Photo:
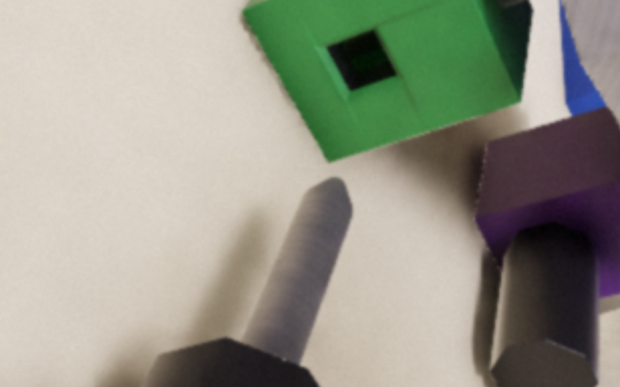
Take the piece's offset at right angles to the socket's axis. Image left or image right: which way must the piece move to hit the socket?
Image left
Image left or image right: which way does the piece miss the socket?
Image right
